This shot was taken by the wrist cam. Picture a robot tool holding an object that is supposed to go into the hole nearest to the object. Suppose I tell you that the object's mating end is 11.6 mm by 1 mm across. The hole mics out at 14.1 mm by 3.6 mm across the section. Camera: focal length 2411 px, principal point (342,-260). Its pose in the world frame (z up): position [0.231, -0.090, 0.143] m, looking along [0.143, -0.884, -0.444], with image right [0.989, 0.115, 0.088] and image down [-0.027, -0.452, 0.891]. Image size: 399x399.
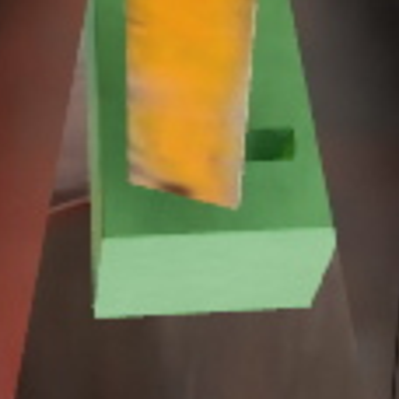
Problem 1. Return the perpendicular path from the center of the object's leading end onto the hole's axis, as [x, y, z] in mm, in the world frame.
[5.6, 0.0, -7.0]
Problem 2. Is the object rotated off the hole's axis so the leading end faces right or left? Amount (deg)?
Right, 3.9°
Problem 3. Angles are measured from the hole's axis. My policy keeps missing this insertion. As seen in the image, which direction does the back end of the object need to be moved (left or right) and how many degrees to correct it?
Right, 3.9 degrees
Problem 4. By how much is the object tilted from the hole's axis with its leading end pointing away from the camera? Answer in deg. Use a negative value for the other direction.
-3.6
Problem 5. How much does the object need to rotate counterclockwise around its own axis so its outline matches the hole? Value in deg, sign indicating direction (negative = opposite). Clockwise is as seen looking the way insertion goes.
+18.7
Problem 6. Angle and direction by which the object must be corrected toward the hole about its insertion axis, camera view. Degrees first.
18.7° counterclockwise
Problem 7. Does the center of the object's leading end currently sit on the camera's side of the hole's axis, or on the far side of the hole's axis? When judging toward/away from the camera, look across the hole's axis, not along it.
Camera's side
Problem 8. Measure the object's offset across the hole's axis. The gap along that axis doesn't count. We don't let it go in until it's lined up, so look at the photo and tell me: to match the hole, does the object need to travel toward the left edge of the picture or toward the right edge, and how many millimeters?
Toward the right edge, 3.5 mm
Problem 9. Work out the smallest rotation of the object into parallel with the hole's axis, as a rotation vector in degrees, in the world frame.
[4, 0, -3]
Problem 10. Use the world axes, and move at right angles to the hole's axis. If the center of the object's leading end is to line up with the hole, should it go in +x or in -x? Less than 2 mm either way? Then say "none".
+x
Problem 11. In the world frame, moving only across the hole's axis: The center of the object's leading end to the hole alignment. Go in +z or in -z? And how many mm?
-z, 7.0 mm
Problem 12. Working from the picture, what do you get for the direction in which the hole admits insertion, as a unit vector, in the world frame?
[0.00, -1.00, 0.00]
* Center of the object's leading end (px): (183,192)
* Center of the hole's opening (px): (228,146)
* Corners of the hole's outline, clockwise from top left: (160,132), (294,126), (296,159), (162,165)
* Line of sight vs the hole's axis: 17.9°
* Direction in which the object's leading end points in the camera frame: [-0.06, 0.52, 0.85]
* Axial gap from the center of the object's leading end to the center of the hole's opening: 7.7 mm
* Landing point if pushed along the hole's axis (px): (179,213)
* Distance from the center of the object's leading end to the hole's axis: 9.0 mm
